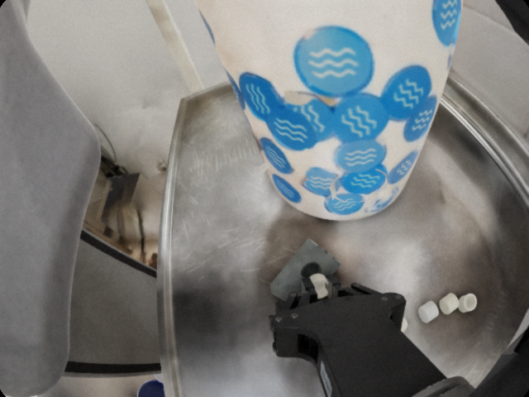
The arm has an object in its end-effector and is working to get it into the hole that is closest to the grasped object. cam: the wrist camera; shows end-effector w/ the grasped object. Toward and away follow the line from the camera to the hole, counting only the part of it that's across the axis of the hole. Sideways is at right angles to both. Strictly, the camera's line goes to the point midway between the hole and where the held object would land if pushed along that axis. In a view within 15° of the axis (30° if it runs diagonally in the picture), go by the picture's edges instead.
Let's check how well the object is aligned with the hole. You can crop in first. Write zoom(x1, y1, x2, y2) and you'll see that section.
zoom(250, 220, 350, 320)
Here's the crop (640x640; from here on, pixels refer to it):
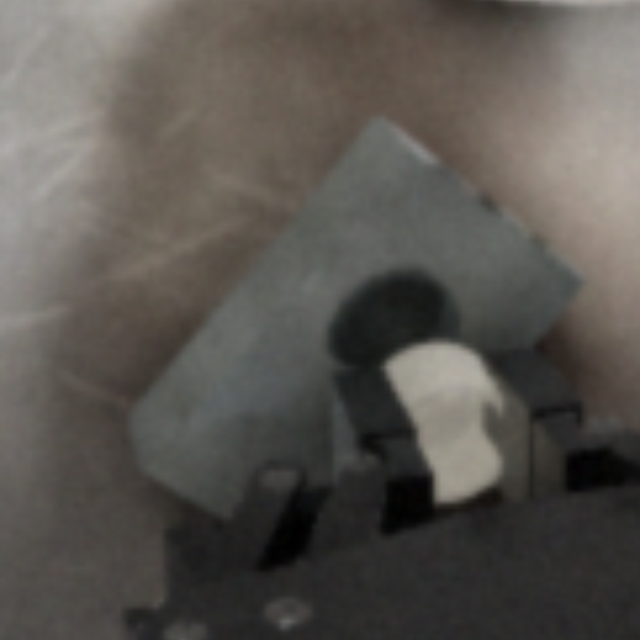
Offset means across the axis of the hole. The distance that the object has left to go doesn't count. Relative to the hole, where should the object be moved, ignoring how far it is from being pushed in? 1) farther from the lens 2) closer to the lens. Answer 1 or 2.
2
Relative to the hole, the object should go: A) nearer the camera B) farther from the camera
A
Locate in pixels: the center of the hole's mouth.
(394, 333)
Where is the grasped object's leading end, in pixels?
(426, 397)
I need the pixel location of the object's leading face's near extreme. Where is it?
(396, 350)
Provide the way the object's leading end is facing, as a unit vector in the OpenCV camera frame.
[-0.03, -0.13, 0.99]
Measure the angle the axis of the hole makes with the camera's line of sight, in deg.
29.0°
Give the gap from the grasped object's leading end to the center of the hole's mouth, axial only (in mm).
0.6 mm
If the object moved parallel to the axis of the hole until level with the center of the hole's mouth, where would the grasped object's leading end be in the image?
(425, 395)
